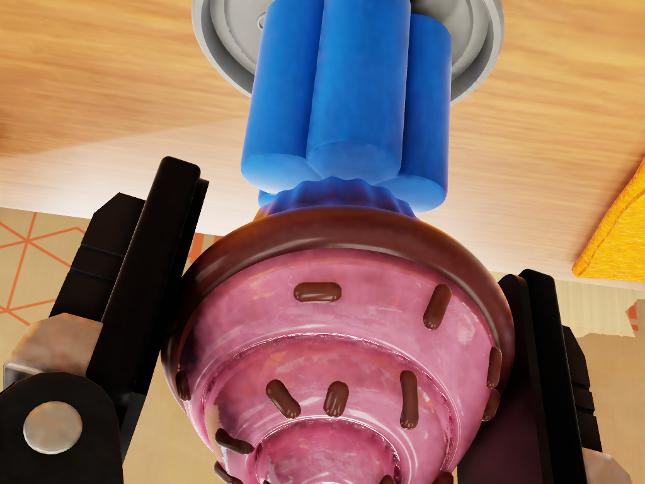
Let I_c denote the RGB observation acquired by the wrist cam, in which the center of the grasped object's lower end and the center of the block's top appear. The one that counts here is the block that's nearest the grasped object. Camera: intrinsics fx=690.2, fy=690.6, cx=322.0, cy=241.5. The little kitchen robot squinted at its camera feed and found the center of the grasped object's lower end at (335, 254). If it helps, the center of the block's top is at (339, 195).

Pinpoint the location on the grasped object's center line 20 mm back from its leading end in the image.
(336, 330)
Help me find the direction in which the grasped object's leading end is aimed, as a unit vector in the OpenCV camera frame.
[0.01, -0.58, 0.82]
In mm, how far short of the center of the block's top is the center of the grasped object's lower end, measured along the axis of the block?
11.8 mm
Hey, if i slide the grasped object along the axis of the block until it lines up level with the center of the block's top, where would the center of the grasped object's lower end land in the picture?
(341, 195)
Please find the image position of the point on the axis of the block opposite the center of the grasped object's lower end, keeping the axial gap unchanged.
(334, 254)
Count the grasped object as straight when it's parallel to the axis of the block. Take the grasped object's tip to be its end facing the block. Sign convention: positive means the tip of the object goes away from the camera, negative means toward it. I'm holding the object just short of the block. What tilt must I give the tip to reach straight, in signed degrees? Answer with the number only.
-32
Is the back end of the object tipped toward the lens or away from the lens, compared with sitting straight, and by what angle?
Toward the lens, 32°
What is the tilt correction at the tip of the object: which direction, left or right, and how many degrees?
Right, 4°
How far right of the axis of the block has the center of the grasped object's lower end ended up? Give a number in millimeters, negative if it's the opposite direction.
0.3
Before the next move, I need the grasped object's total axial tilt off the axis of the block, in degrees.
32
